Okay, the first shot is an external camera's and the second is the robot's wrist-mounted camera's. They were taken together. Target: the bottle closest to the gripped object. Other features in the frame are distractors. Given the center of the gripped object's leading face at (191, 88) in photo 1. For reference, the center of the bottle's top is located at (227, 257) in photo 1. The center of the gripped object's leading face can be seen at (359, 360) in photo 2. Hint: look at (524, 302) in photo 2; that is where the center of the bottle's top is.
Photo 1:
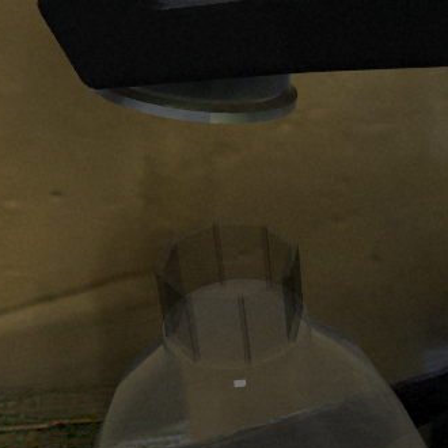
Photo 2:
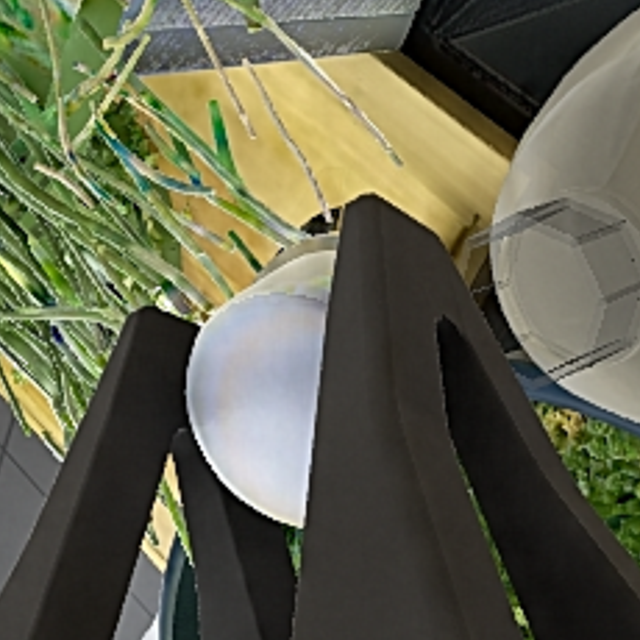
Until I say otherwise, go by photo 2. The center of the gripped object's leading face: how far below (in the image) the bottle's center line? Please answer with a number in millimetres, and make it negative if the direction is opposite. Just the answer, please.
-1.1
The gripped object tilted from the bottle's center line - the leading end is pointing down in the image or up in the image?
Up
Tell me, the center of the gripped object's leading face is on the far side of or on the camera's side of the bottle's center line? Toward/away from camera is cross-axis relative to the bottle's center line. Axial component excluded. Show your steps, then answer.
Photo 2: leading end at (359, 360), bottle at (524, 302)
Photo 1: leading end at (191, 88), bottle at (227, 257)
Let g be the gap along the axis, d the offset away from photo 2's camera, and s the offset downward in photo 2
s ≈ -1.1 mm
In photo 2 it looks 21.3 mm out along the axis: 0.55 g + 0.83 d = 21.3
In photo 1 it looks 26.5 mm out along the axis: 0.83 g - 0.52 d - 0.18 s = 26.5
Solving: g = 33.8 mm, d = 3.3 mm
=> Far side
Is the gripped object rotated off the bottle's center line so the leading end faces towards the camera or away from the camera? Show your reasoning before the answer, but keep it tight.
If it were straight, the gripped object would be seen about 42° from end-on
It's seen about 31° from end-on
Its tail end leans 42 - 31 = 11° towards the camera, so its leading end points away from the camera
=> Away
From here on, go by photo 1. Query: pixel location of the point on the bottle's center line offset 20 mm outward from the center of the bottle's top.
(214, 156)
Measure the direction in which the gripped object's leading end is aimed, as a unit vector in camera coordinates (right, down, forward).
[-0.13, 0.89, 0.43]
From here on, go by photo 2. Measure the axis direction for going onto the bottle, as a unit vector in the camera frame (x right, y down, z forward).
[0.63, -0.24, 0.74]
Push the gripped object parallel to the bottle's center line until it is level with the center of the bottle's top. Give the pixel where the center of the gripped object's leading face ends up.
(504, 302)
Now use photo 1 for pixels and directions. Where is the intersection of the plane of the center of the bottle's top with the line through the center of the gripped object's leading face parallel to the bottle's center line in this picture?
(216, 267)
